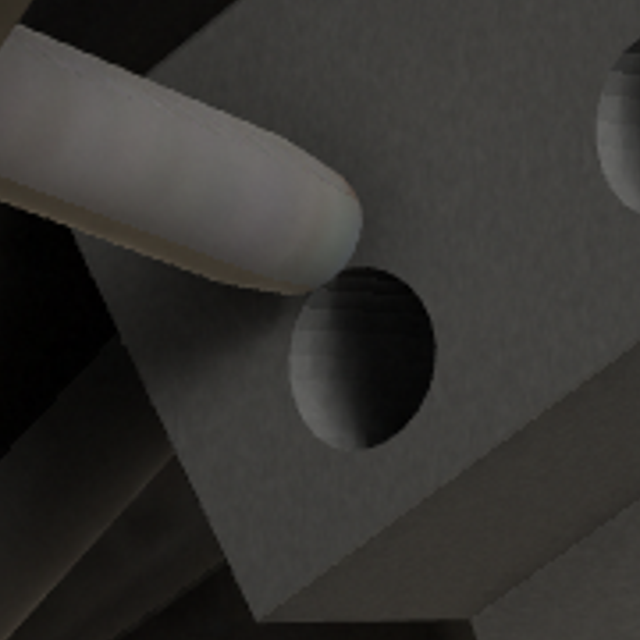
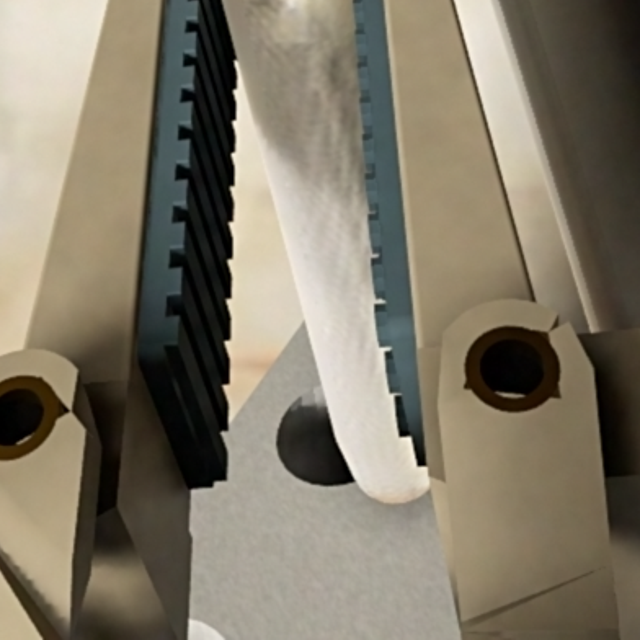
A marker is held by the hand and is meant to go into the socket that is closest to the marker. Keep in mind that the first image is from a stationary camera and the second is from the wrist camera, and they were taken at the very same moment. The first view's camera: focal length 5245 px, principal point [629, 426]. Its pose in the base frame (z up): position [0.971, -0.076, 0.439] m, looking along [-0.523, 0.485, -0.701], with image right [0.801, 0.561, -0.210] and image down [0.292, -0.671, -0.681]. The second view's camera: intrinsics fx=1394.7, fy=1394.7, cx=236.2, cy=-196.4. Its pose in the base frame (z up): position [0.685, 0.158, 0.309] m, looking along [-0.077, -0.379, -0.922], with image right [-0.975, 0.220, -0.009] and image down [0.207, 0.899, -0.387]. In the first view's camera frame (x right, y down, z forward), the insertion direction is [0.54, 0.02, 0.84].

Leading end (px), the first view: [310, 234]
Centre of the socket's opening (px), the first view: [361, 360]
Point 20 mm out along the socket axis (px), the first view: [240, 353]
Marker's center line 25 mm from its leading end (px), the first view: [179, 184]
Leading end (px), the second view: [396, 461]
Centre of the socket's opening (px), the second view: [333, 432]
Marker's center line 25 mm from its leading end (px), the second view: [371, 353]
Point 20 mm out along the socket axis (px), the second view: [315, 330]
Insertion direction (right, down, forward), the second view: [0.16, 0.90, 0.40]
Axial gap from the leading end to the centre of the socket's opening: 3.8 mm
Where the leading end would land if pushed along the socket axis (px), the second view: [399, 481]
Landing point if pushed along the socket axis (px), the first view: [333, 236]
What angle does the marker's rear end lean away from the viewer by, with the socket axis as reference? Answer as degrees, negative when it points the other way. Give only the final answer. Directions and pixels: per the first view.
-5.3
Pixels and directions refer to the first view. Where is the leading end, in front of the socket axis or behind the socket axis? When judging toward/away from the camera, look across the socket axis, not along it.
Behind
